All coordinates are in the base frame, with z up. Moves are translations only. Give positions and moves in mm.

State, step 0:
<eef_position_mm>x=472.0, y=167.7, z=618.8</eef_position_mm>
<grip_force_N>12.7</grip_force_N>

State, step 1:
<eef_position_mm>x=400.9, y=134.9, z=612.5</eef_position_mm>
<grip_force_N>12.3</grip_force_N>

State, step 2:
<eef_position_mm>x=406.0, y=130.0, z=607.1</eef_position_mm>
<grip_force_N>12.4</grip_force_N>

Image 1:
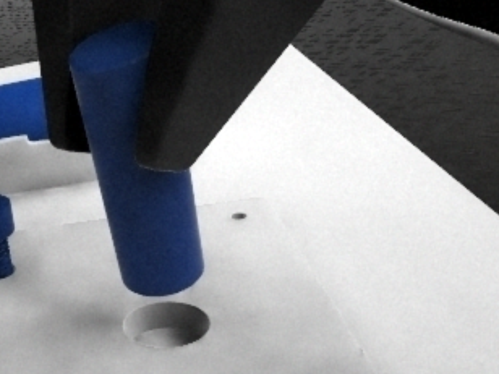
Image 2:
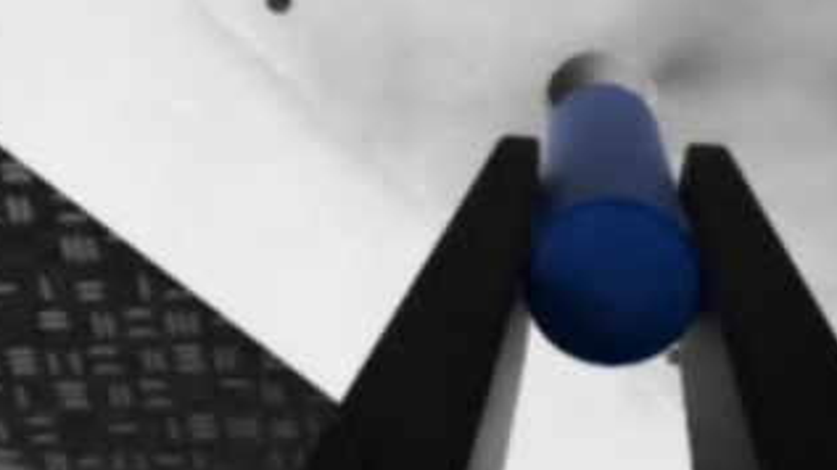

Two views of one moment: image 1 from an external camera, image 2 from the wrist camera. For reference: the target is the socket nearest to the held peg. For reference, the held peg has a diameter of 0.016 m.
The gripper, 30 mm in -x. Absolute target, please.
x=376.0, y=130.0, z=607.1

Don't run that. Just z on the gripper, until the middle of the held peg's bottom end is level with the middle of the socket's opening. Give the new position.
x=406.0, y=130.0, z=594.0

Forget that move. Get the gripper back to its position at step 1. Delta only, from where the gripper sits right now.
x=-5.1, y=4.9, z=5.4
